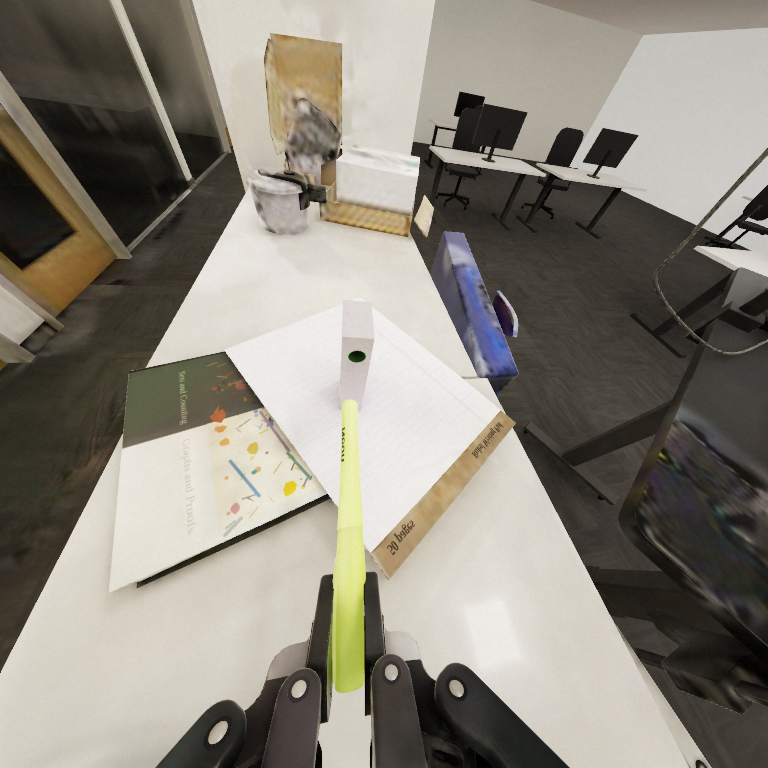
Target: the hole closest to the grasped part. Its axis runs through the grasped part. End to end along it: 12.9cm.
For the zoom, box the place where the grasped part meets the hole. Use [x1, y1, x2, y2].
[250, 320, 420, 490]
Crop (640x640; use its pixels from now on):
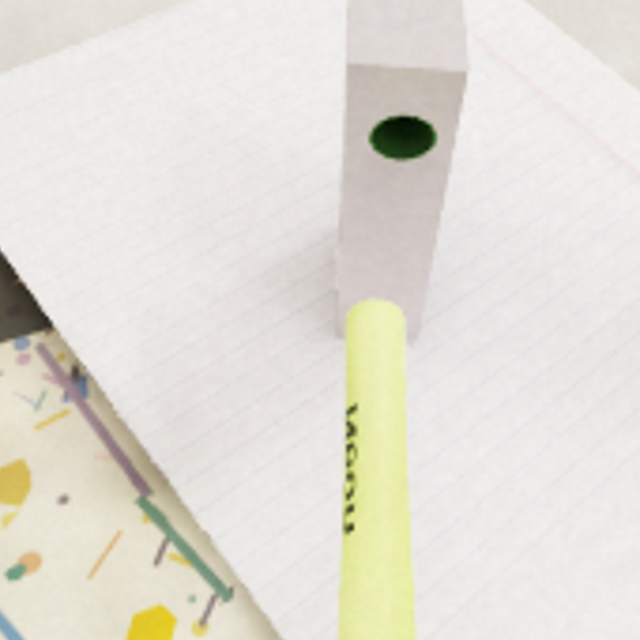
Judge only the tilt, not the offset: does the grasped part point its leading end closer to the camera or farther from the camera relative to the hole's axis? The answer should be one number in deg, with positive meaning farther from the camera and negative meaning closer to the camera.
0
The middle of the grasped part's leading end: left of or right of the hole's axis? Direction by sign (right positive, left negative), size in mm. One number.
-6.2
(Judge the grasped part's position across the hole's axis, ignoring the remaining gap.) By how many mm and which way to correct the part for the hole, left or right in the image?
6.2 mm right
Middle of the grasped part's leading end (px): [374, 310]
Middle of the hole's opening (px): [403, 138]
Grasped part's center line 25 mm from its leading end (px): [374, 434]
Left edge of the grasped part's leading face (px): [346, 310]
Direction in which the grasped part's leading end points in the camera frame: [-0.08, -0.80, 0.59]
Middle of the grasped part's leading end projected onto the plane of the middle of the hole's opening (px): [374, 134]
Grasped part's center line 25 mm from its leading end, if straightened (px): [375, 435]
